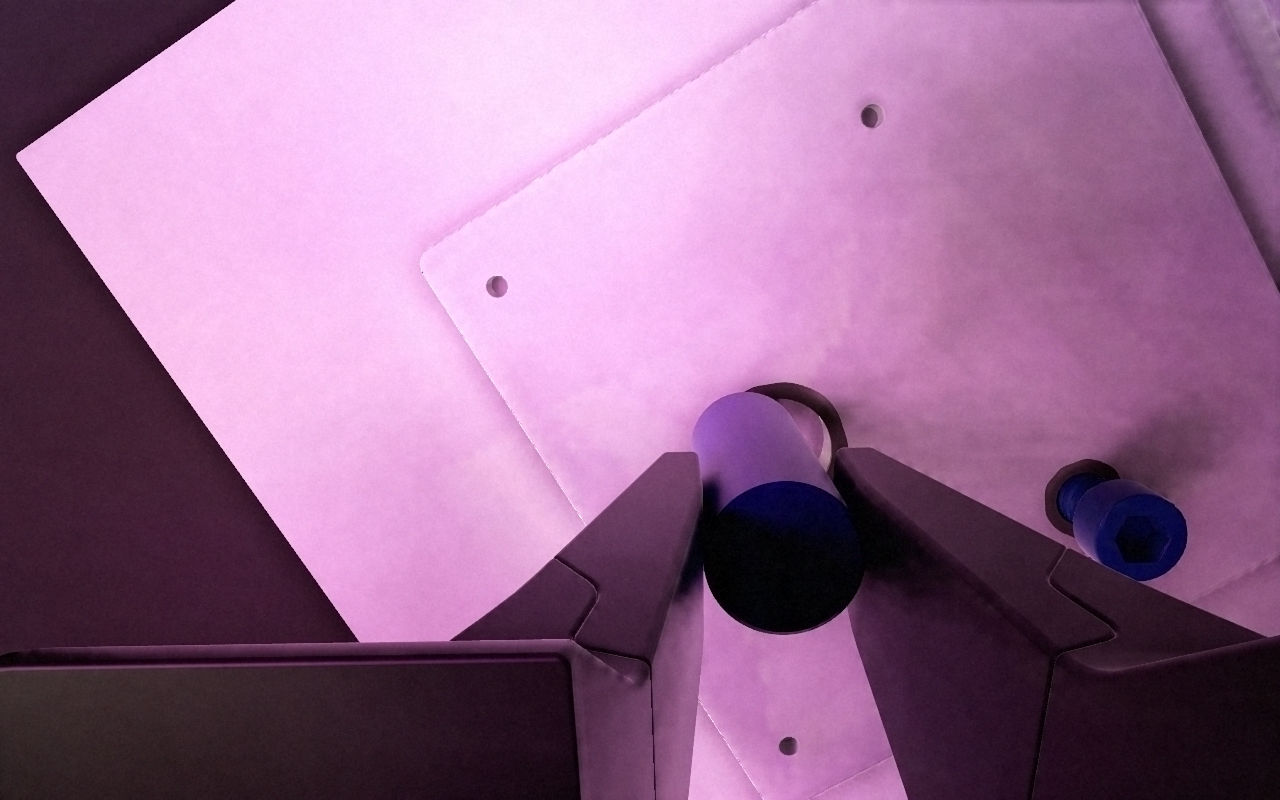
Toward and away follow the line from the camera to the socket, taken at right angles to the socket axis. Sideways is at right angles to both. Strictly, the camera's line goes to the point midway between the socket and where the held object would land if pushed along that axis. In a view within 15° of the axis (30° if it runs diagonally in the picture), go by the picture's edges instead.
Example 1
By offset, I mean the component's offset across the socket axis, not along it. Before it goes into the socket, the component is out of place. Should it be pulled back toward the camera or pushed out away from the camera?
Pushed out

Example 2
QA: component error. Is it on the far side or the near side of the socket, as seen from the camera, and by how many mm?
Near side, 5.0 mm

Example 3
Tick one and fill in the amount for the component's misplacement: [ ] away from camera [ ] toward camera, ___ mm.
Toward camera, 5.0 mm

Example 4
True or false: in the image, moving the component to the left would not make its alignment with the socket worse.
False

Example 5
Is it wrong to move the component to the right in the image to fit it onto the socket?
No
